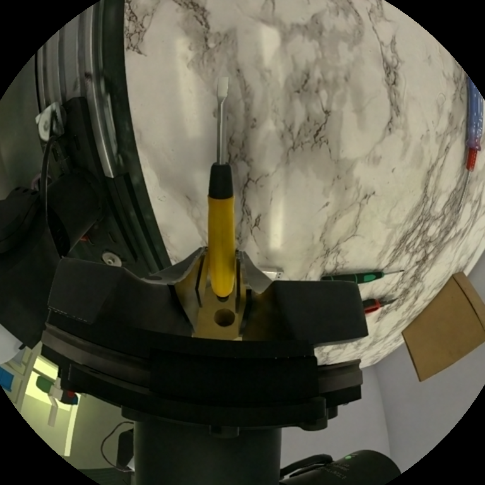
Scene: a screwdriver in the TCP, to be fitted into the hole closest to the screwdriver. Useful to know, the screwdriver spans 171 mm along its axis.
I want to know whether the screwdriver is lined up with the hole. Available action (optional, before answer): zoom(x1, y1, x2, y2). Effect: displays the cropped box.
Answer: zoom(140, 210, 270, 340)
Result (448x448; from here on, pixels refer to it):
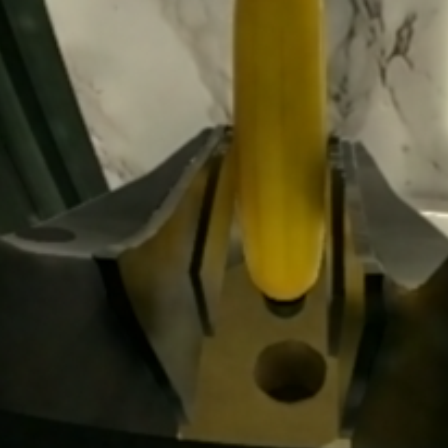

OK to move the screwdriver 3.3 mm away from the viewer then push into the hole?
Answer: Not yet. That move goes the wrong way. Move the screwdriver 3.3 mm toward the viewer. Then slide it straight in.
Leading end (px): (285, 307)
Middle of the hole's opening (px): (290, 370)
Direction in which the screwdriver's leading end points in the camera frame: [-0.05, 0.79, 0.61]
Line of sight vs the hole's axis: 29 degrees
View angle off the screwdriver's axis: 36 degrees
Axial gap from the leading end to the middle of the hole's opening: 29.5 mm
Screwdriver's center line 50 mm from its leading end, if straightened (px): (281, 175)
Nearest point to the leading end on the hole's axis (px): (288, 317)
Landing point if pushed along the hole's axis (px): (287, 361)
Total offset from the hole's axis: 3.4 mm
